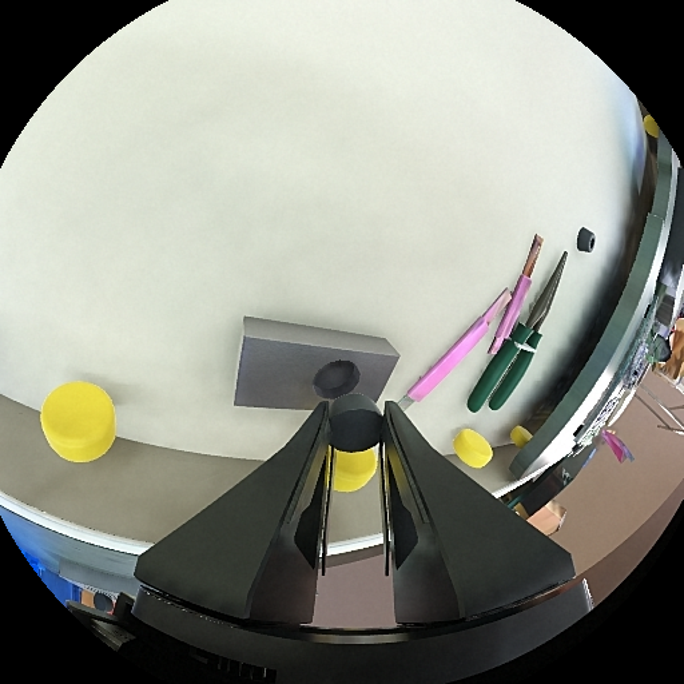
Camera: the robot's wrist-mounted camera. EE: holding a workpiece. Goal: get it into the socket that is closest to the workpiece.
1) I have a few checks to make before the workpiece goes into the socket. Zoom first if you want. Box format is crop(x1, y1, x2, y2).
crop(290, 320, 430, 460)
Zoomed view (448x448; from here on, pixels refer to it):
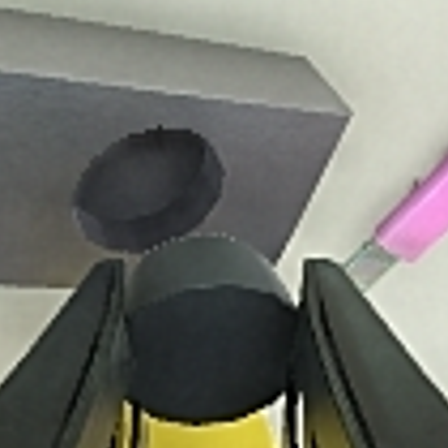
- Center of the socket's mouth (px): [150, 193]
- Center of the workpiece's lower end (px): [199, 290]
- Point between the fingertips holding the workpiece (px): [209, 305]
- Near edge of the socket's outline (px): [122, 137]
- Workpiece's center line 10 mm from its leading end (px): [208, 349]
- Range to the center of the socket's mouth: 11.6 cm
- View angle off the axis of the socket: 44 degrees
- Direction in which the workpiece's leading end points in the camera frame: [-0.08, -0.45, 0.89]
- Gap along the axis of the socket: 19 mm
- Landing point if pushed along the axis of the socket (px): [150, 191]
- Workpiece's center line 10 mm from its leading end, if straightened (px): [229, 352]
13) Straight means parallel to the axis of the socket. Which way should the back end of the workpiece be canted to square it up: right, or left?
It should be canted right.
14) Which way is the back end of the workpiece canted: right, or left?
It's canted left.
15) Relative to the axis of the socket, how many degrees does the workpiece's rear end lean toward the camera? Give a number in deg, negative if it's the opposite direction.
10
